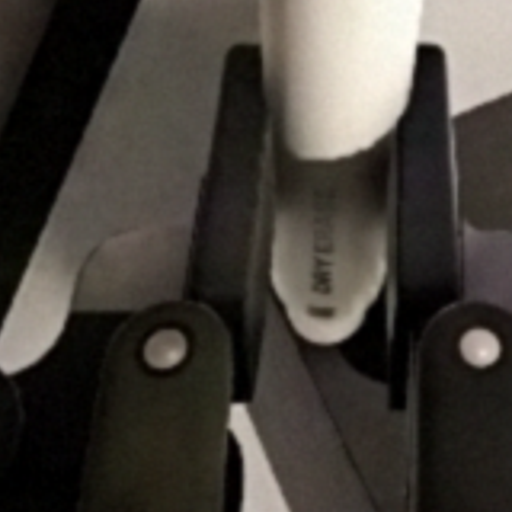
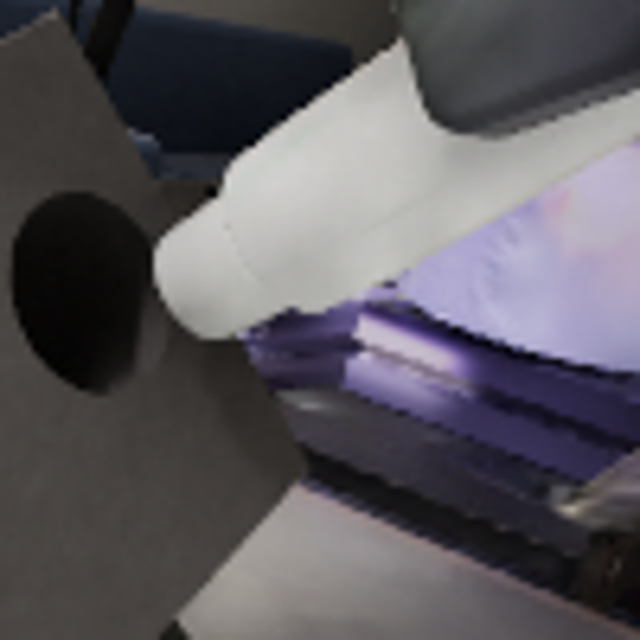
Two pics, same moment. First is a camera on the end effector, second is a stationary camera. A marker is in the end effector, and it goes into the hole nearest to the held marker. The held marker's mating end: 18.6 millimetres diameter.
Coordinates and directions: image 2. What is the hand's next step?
Swing the marker's rear end 10.1 degrees toward the bottom of the picture, pivoting on its leading end. Shift the marker 3 mm toward the top of the picture and 11 mm toward the viewer. Then slide it straight in.
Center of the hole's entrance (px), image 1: [396, 319]
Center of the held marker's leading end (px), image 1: [326, 304]
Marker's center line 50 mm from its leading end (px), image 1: [334, 144]
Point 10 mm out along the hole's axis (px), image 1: [399, 283]
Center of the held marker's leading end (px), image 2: [196, 286]
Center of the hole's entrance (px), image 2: [93, 291]
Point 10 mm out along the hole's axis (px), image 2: [158, 269]
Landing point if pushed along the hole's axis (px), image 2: [173, 293]
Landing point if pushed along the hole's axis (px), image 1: [326, 317]
